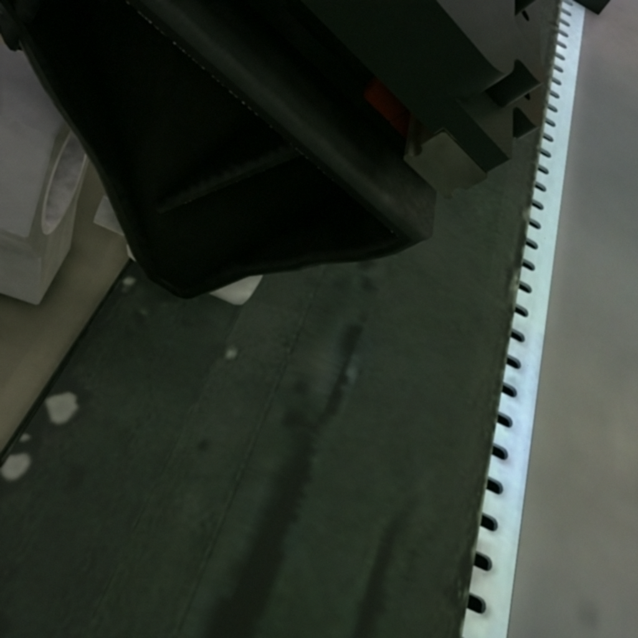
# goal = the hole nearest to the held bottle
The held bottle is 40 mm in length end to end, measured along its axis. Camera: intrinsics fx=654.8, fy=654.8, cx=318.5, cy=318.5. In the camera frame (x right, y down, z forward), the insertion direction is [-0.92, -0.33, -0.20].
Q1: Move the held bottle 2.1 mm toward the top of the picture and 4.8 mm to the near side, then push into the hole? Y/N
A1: No. Tilt the held bottle's rear end 4.6° toward the top of the picture and 4.5° to the near side, pivoting on its leading end. Then make that move, and slide it straight in.
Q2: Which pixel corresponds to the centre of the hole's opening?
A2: (67,175)
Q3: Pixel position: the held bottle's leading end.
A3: (104,199)
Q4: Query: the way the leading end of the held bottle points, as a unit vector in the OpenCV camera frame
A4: [-0.88, -0.39, -0.28]
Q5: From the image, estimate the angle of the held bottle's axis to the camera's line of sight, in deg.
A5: 85.7°
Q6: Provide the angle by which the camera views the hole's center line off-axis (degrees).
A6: 78.0°
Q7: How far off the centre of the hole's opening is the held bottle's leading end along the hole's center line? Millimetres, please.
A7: 8.3 mm
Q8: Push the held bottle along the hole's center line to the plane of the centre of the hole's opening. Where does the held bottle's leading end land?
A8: (68,185)
